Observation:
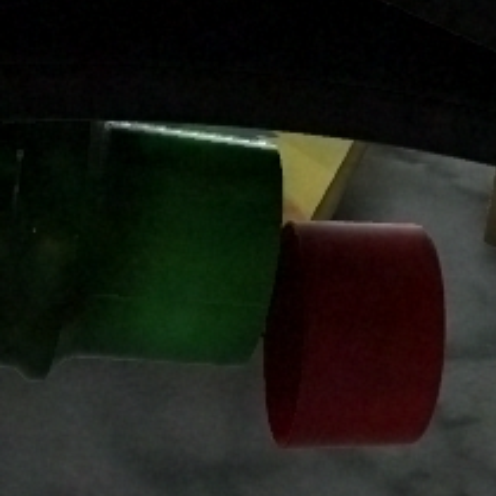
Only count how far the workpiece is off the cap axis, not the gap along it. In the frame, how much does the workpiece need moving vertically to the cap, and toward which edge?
8.0 mm, toward the bottom edge

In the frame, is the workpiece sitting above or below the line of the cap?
Above

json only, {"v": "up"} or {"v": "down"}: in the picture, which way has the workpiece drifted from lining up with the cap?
{"v": "up"}

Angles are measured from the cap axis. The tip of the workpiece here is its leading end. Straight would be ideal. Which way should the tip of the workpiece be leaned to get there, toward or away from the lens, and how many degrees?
Toward the lens, 3°

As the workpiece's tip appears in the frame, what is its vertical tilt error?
Tip tilted down

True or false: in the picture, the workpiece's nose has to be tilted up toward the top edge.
True

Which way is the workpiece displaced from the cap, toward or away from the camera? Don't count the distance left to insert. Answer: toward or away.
toward

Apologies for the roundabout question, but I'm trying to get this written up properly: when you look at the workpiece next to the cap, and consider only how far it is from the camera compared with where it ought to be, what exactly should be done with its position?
Move it farther from the camera

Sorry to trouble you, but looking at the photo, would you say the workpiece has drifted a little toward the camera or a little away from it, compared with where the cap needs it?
toward
